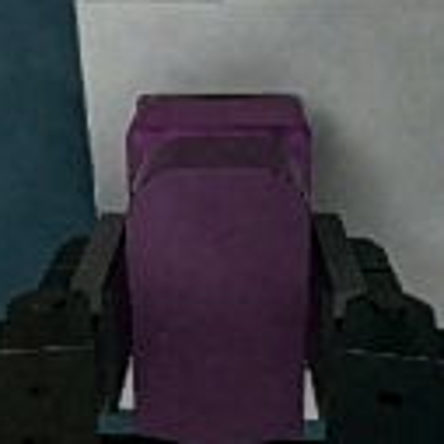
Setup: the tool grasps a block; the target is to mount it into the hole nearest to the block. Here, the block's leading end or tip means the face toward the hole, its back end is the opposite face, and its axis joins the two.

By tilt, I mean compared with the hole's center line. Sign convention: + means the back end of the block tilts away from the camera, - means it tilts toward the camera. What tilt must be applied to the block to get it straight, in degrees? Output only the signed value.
+8

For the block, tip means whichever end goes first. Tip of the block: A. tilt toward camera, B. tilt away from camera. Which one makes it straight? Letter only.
A

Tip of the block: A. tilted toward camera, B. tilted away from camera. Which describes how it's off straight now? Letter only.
B

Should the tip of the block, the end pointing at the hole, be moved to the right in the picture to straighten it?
Yes

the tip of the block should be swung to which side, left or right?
right
